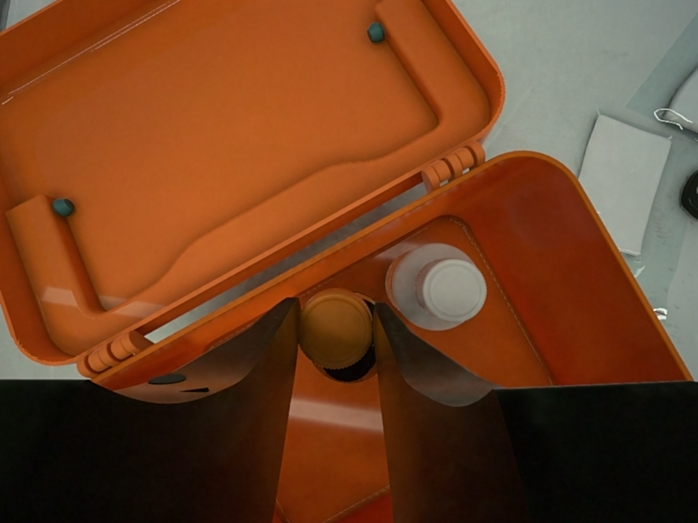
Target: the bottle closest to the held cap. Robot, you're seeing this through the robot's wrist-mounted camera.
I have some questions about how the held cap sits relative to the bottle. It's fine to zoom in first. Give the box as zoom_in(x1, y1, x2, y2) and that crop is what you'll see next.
zoom_in(250, 230, 430, 410)
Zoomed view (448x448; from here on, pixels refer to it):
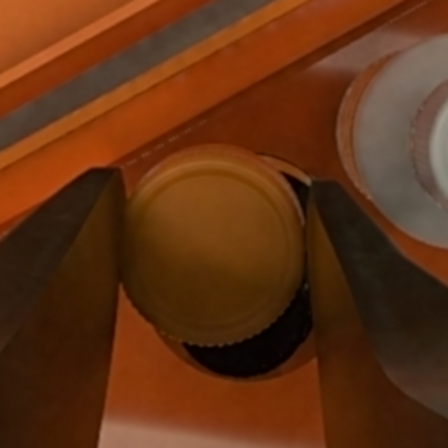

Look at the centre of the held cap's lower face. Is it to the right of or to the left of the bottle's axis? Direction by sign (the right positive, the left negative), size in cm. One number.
-0.40

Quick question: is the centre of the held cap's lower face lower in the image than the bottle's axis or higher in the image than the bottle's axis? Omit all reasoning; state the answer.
Higher

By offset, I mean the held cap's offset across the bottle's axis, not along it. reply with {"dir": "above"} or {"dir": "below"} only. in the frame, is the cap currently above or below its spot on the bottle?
{"dir": "above"}

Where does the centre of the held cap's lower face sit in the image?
[214, 233]

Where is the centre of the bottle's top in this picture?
[240, 309]

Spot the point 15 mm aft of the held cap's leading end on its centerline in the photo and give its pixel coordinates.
[210, 248]

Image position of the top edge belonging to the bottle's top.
[241, 239]

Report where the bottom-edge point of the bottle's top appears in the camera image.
[240, 379]

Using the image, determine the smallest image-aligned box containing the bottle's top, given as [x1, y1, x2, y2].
[171, 239, 310, 378]

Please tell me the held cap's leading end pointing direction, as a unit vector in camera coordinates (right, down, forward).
[0.01, 0.01, 1.00]

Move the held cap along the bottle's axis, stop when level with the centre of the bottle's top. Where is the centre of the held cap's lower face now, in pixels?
[218, 224]

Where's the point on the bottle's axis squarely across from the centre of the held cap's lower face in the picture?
[238, 324]

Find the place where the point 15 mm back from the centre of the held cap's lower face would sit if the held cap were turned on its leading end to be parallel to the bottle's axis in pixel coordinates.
[208, 247]
